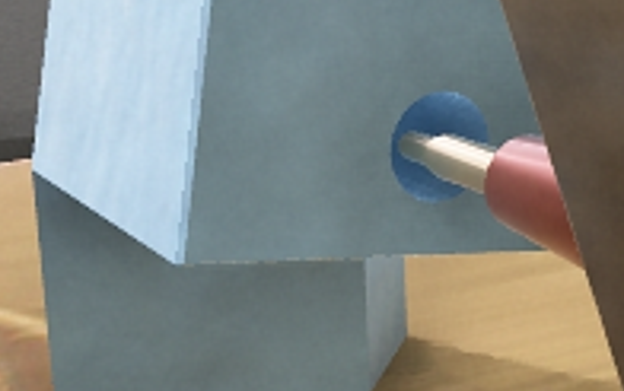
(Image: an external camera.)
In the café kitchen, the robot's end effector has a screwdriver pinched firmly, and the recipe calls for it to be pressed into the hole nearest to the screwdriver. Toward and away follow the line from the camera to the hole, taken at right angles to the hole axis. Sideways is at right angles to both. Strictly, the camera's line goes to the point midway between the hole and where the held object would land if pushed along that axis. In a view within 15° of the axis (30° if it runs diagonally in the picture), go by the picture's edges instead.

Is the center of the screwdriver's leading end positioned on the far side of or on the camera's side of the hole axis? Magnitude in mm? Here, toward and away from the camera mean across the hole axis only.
5 mm to the camera's side
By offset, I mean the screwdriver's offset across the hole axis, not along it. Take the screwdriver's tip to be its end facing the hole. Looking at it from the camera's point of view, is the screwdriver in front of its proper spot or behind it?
front
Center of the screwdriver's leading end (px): (399,141)
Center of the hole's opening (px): (440,146)
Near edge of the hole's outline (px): (394,129)
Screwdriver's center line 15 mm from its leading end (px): (493,171)
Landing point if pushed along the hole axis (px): (390,138)
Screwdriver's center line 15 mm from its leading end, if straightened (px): (488,174)
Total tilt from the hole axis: 1 degree
